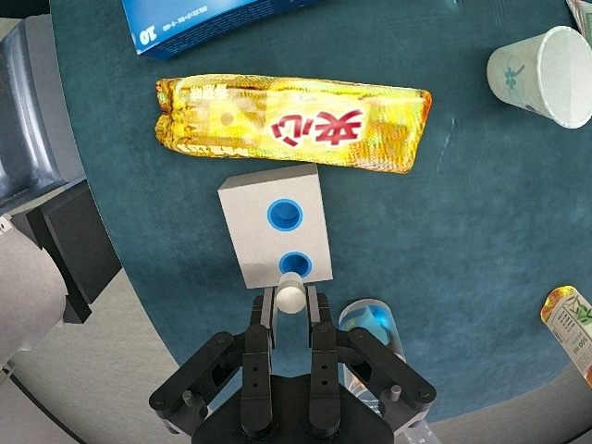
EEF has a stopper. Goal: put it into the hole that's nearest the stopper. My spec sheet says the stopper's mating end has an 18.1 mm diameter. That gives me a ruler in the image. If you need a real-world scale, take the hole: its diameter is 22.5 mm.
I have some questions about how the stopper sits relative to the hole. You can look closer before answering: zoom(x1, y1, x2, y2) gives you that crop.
zoom(220, 190, 350, 320)
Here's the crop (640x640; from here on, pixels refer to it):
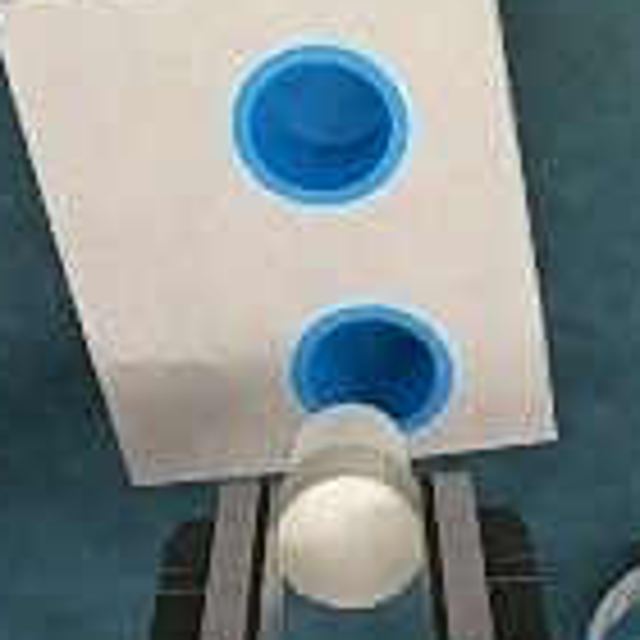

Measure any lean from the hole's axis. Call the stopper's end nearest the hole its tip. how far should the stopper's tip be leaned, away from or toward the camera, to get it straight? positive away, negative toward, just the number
-11°

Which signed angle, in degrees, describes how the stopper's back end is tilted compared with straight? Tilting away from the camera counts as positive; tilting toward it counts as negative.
-11°

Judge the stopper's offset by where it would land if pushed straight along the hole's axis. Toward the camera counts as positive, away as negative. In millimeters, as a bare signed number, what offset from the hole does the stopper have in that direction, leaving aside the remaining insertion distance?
6.5

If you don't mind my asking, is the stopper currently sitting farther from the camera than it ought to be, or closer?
closer

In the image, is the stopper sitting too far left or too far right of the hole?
Left

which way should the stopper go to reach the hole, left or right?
right

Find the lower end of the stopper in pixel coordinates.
(349, 450)

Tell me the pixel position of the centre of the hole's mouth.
(371, 374)

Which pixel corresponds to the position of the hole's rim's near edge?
(376, 319)

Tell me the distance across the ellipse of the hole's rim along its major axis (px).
131 px

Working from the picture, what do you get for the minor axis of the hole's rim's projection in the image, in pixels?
107 px

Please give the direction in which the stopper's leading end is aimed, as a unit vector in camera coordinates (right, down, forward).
[-0.01, -0.25, 0.97]

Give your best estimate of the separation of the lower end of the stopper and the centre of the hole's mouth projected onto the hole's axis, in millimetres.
31.0 mm

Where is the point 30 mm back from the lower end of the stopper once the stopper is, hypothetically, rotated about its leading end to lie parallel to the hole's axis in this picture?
(337, 579)

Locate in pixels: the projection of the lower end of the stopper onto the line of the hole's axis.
(363, 484)
